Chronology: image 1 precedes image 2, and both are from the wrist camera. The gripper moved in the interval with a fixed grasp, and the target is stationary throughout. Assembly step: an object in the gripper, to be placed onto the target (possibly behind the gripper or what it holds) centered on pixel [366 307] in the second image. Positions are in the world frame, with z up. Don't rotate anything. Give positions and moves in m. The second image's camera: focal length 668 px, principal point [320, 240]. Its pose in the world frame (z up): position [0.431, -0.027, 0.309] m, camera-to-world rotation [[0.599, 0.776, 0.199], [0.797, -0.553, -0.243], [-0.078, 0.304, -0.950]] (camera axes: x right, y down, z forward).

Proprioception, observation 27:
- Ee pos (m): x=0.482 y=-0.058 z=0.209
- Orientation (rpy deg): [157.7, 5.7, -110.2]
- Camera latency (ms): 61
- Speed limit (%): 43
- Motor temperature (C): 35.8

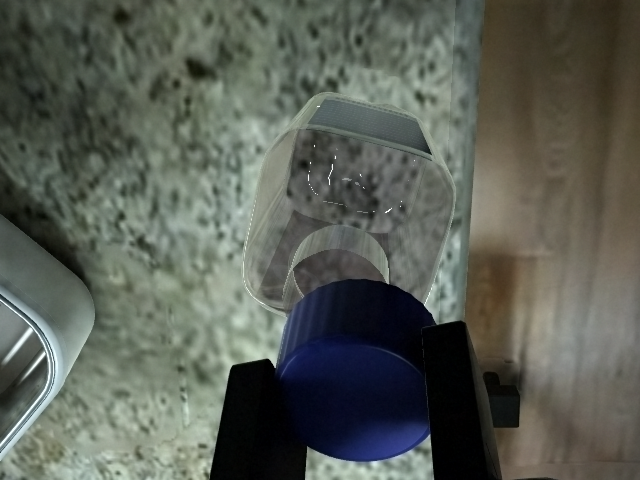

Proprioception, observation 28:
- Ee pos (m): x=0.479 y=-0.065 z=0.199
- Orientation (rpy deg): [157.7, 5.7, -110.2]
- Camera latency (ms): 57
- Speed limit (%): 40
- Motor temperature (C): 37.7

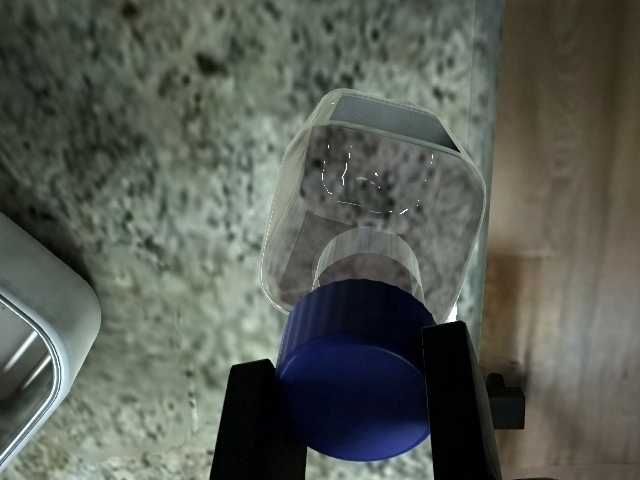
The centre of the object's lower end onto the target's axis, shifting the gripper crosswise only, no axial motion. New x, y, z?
x=0.480 y=-0.064 z=0.199
